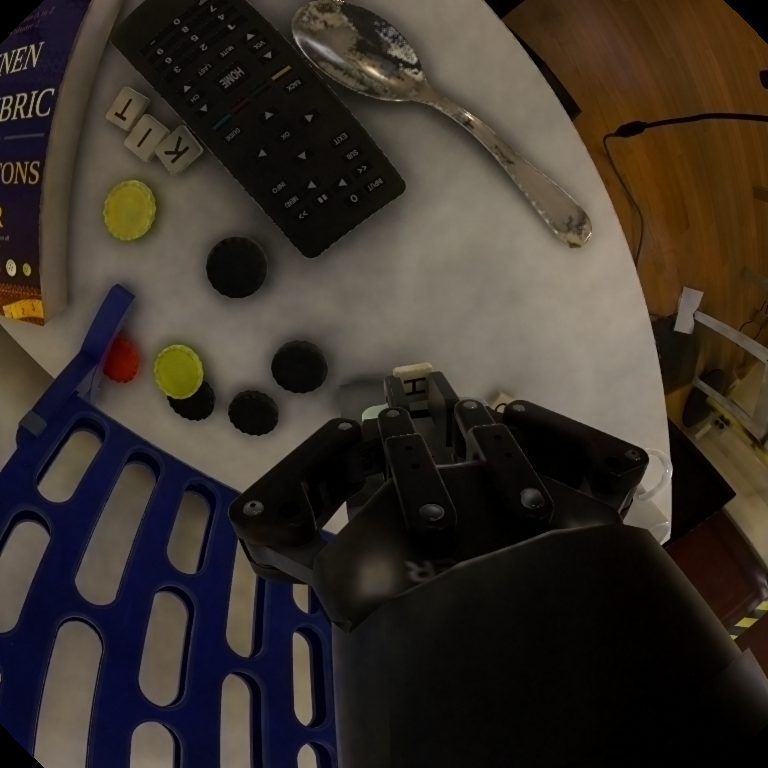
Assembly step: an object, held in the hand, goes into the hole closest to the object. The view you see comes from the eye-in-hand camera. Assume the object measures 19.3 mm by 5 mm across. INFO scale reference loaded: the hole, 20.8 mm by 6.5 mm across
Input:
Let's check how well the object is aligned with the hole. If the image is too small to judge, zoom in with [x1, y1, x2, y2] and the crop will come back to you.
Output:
[370, 350, 470, 450]
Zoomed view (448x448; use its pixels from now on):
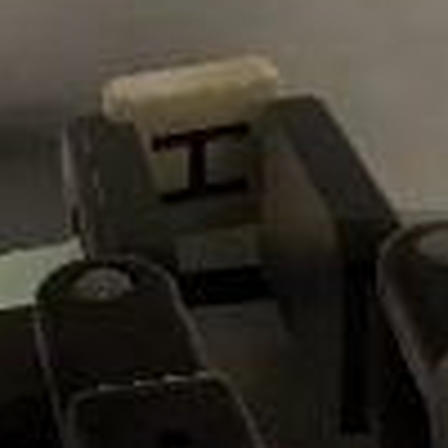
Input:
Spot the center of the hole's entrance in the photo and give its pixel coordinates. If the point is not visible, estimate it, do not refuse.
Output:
[195, 289]
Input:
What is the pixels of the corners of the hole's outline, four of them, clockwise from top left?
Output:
[104, 280], [274, 264], [287, 297], [112, 314]
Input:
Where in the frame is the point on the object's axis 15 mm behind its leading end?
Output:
[193, 110]
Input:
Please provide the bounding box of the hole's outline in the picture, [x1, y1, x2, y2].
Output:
[104, 264, 287, 314]
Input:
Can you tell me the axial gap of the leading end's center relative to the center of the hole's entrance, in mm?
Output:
10.1 mm
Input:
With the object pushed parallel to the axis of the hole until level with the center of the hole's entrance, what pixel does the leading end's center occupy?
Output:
[189, 297]
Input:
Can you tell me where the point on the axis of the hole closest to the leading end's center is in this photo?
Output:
[198, 219]
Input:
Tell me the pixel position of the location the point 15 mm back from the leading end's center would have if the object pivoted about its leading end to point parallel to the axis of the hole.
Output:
[196, 114]
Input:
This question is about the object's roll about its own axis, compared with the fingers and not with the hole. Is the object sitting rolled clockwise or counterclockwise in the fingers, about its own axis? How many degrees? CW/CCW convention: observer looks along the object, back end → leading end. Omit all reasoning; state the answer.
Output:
counterclockwise, 10°
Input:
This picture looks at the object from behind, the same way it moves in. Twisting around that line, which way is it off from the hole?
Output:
Counterclockwise.
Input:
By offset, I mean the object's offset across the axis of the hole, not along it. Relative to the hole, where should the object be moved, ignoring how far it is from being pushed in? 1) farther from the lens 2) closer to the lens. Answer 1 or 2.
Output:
1
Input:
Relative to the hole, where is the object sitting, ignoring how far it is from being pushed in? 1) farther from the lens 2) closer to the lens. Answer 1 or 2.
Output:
2
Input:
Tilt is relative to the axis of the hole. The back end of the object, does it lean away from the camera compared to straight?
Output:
Yes
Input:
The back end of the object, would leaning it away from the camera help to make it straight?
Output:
No
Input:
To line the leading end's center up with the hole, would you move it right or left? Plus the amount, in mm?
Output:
right, 0.7 mm
